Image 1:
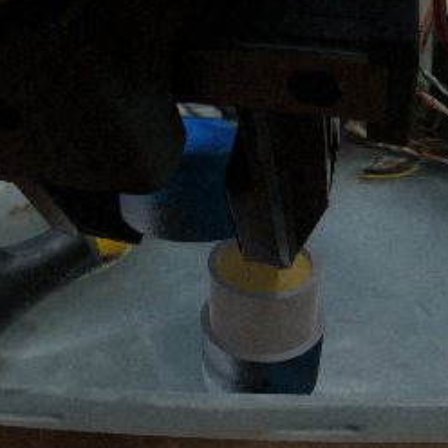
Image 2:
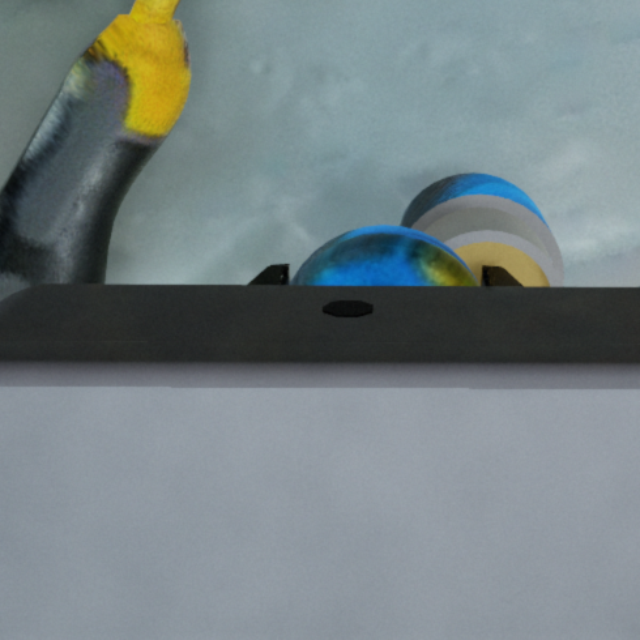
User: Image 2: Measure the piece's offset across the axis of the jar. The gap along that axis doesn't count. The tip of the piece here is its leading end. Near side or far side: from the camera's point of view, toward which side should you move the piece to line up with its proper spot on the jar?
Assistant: Far side
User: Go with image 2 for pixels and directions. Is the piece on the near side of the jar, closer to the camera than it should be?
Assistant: Yes
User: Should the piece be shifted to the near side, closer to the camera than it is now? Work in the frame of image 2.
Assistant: No
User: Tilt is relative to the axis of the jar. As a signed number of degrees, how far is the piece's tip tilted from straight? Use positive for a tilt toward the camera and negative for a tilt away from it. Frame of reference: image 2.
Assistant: -9°
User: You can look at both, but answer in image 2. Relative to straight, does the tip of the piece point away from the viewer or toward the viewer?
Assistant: away
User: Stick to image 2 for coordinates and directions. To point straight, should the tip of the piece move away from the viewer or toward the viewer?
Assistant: toward
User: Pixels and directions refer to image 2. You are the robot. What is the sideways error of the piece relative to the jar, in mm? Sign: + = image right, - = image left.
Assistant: -17.0 mm
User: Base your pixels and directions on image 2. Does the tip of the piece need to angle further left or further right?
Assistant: Further right
